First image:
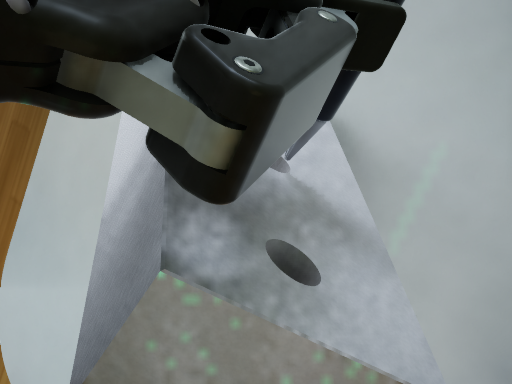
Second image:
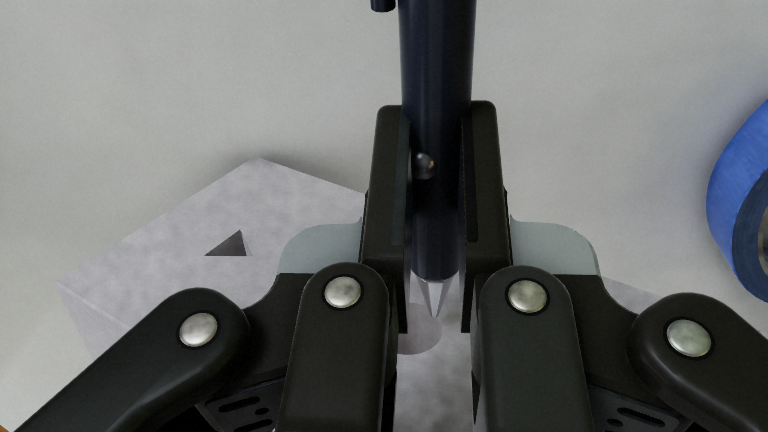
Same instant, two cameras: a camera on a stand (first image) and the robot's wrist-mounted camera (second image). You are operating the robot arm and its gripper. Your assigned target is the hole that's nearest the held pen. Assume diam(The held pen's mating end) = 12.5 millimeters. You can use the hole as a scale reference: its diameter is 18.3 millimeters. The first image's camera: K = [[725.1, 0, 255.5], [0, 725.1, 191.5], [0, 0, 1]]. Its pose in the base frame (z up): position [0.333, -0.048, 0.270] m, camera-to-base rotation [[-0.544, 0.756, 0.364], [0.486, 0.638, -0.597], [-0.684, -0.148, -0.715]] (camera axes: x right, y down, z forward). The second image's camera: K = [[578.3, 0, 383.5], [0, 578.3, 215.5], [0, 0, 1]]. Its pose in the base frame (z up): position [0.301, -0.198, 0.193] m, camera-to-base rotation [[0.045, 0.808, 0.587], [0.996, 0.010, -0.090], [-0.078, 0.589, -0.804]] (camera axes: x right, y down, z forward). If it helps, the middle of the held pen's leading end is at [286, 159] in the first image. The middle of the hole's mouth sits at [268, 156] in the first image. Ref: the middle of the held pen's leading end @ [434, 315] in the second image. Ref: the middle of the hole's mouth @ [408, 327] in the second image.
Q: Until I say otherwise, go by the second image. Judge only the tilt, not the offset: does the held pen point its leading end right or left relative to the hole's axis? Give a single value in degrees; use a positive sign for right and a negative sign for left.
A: +0.3
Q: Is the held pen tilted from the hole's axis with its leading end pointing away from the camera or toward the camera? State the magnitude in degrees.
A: away, 7.3°
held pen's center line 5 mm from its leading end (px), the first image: [293, 147]
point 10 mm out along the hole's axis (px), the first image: [284, 133]
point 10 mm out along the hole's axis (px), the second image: [407, 299]
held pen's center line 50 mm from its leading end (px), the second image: [435, 160]
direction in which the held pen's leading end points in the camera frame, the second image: [0.06, 0.73, 0.69]
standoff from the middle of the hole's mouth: 4.2 mm
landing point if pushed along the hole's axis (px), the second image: [434, 326]
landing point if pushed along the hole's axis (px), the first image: [279, 168]
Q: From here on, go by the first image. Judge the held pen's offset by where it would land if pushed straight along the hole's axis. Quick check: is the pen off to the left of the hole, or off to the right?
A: It's off to the right.
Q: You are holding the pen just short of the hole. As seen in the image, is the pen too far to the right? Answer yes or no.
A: Yes
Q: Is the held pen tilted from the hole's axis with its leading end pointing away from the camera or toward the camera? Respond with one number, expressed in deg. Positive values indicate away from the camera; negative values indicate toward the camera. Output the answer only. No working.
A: +5.6
